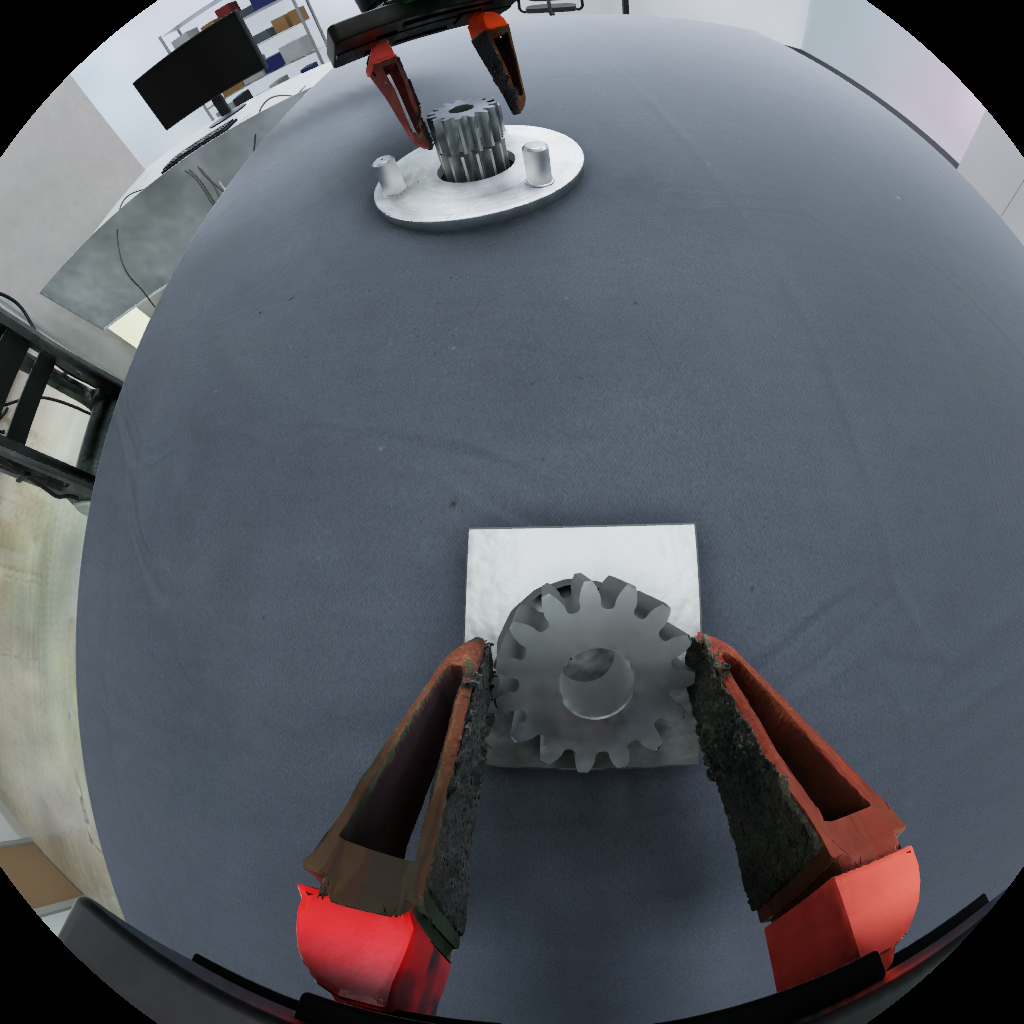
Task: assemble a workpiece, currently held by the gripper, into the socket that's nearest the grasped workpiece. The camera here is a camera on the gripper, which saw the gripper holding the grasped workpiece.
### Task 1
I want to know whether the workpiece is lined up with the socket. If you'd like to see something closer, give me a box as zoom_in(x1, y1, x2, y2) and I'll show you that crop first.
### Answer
zoom_in(430, 480, 740, 790)
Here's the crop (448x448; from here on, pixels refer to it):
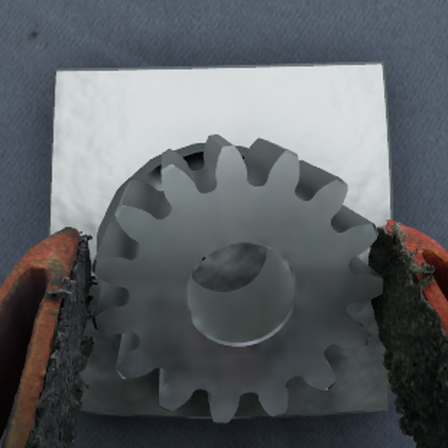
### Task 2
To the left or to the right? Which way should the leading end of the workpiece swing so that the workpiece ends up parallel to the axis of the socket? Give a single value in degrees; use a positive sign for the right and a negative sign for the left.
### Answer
4
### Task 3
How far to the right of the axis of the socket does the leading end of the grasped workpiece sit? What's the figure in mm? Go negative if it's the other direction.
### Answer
2.7
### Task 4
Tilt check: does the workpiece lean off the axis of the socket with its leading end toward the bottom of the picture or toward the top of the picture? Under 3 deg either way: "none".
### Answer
Up
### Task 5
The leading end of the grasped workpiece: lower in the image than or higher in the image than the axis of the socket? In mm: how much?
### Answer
Higher, 1.1 mm
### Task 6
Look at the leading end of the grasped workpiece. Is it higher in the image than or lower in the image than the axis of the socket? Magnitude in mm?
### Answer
Higher, 1.1 mm
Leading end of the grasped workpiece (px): (224, 251)
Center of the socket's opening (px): (209, 256)
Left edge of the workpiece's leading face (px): (105, 254)
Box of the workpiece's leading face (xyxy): [107, 134, 339, 357]
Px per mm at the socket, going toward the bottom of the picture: 5.2
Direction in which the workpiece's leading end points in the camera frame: [0.07, 0.08, 0.99]
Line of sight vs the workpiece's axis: 16 deg
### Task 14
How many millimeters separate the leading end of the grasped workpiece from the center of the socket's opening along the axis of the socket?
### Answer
Hard to tell from nearly end-on: about 0 to 9 mm. A look from the side would settle it.
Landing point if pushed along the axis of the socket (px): (224, 250)
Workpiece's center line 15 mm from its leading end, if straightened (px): (226, 255)
